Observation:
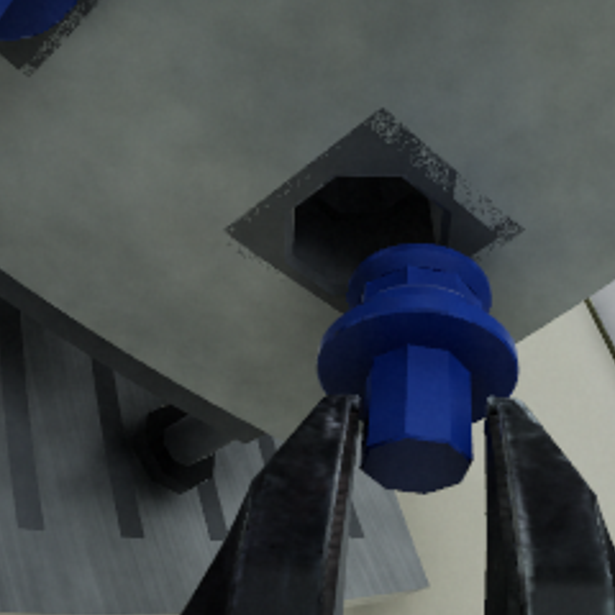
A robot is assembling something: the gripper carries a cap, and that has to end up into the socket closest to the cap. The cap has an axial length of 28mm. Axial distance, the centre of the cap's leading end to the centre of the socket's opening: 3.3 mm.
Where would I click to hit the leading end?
[419, 285]

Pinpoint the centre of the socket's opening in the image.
[366, 238]

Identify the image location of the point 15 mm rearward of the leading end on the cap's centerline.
[417, 374]

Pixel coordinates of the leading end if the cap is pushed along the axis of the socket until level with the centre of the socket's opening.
[417, 266]

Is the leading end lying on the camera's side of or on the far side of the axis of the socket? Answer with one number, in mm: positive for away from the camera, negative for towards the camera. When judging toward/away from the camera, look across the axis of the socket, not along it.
6.0

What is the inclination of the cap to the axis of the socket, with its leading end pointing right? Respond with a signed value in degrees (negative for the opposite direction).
6

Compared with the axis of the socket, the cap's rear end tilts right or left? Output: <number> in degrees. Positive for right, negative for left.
-6

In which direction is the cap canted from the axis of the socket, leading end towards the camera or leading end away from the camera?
away

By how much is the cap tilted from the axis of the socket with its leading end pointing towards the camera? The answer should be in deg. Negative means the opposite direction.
-2

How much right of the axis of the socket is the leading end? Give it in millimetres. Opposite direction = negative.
6.1

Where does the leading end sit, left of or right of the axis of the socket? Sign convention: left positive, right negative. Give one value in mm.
-6.1

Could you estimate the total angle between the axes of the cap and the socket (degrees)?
7
